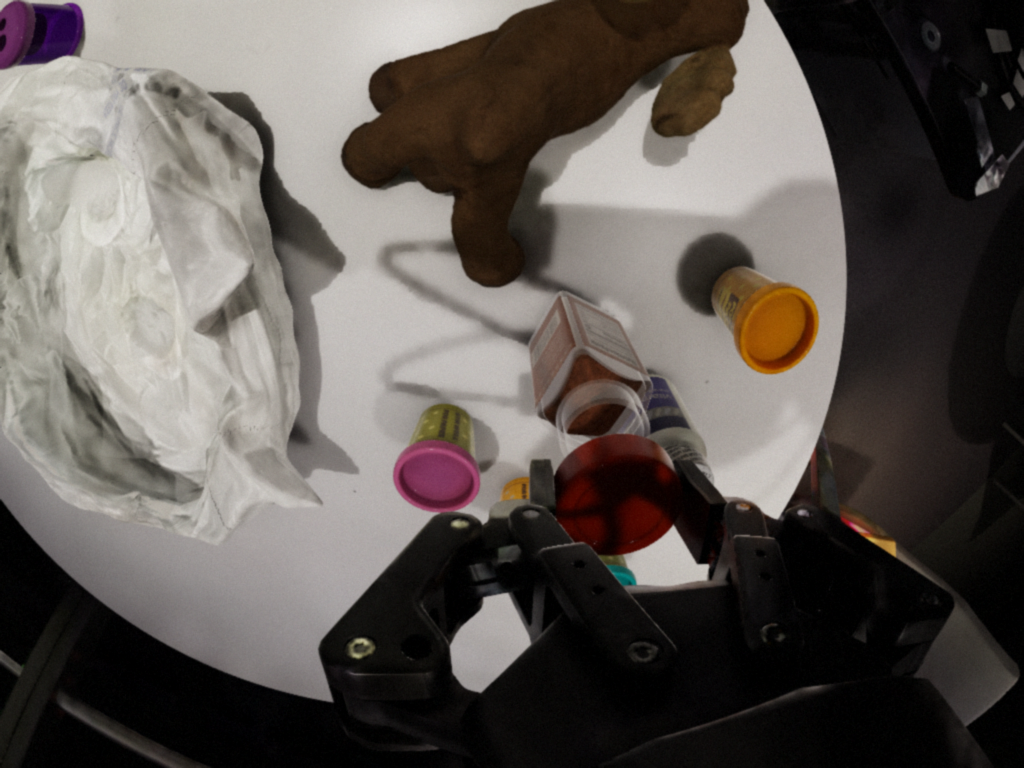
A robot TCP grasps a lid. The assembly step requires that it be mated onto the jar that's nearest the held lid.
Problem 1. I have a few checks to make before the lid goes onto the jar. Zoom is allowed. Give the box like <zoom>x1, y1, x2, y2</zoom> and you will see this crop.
<zoom>480, 390, 700, 610</zoom>
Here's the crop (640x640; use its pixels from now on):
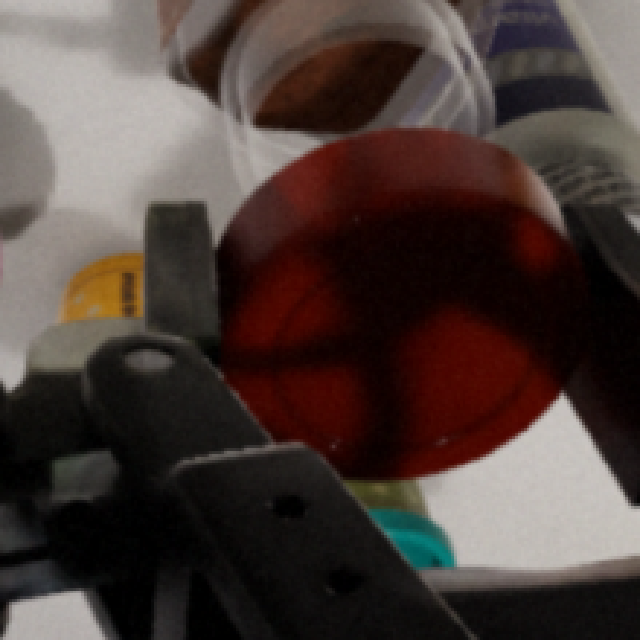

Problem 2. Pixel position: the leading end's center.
[389, 280]

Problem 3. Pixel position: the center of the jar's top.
[365, 139]

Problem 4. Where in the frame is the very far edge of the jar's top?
[391, 236]

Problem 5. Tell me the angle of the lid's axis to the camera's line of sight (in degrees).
39.6°

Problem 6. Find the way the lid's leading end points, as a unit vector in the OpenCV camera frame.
[0.02, -0.44, 0.90]

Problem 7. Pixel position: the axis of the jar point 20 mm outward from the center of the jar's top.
[391, 231]

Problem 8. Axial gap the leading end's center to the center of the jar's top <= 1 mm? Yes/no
No

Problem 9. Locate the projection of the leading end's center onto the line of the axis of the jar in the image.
[408, 294]

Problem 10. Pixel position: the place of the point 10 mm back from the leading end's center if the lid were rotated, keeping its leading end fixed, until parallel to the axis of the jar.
[404, 337]

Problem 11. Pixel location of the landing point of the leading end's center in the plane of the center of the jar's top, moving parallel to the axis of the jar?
[348, 125]

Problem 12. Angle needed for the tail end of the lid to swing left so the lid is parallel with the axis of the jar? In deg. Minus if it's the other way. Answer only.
-0.2

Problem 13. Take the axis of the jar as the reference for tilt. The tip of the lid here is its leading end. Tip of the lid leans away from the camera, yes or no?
Yes

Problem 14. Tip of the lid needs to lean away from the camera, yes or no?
No

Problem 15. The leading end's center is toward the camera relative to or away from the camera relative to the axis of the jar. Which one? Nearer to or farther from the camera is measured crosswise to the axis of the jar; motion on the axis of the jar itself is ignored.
Toward
